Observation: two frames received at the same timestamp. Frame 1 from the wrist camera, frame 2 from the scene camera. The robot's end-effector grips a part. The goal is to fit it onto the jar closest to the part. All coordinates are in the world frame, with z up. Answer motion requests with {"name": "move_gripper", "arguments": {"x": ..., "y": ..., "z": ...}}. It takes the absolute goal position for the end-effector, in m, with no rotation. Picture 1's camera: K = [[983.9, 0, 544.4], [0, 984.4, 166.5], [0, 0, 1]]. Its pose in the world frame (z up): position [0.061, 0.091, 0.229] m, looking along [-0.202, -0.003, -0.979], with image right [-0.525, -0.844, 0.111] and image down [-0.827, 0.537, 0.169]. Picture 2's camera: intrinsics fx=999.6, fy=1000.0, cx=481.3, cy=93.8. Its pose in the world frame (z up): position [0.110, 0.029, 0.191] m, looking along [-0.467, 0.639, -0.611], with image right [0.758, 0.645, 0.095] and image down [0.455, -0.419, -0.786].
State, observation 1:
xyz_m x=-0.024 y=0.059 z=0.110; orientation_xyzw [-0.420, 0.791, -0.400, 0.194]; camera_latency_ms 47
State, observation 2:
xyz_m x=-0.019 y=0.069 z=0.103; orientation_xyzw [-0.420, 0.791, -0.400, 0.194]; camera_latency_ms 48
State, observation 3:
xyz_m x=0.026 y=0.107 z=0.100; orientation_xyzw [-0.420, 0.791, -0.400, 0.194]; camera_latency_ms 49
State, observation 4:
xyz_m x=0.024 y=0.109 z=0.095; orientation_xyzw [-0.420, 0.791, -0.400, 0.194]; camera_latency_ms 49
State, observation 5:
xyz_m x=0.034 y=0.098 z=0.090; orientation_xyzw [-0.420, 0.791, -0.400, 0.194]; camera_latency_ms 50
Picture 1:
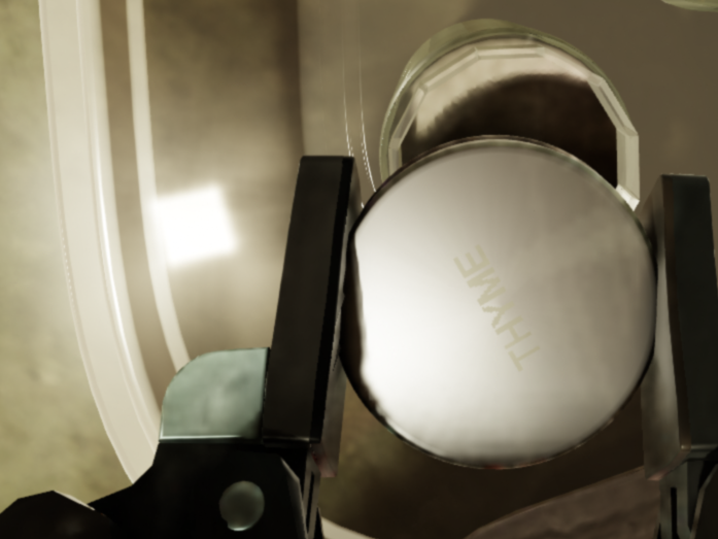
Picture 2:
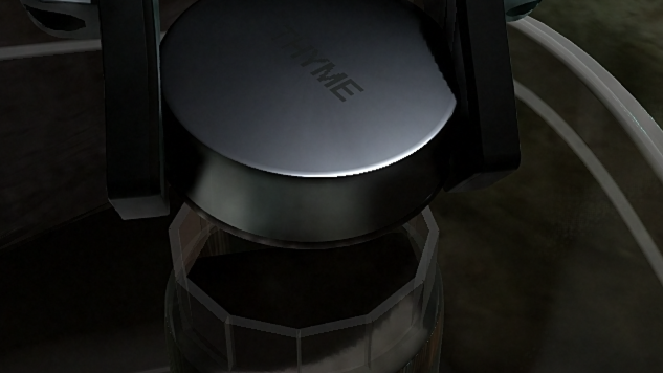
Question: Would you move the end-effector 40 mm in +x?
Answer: {"name": "move_gripper", "arguments": {"x": 0.074, "y": 0.098, "z": 0.090}}

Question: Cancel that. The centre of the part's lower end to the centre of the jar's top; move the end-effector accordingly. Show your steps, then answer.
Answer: Now at x=0.034 y=0.098 z=0.090
Move by x=0.012 y=-0.011 z=-0.004
x: 0.034 + 0.012 = 0.046
y: 0.098 - 0.011 = 0.087
z: 0.090 - 0.004 = 0.086
Answer: {"name": "move_gripper", "arguments": {"x": 0.046, "y": 0.087, "z": 0.086}}

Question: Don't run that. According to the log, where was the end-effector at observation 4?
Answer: x=0.024 y=0.109 z=0.095

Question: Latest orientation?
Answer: [-0.420, 0.791, -0.400, 0.194]
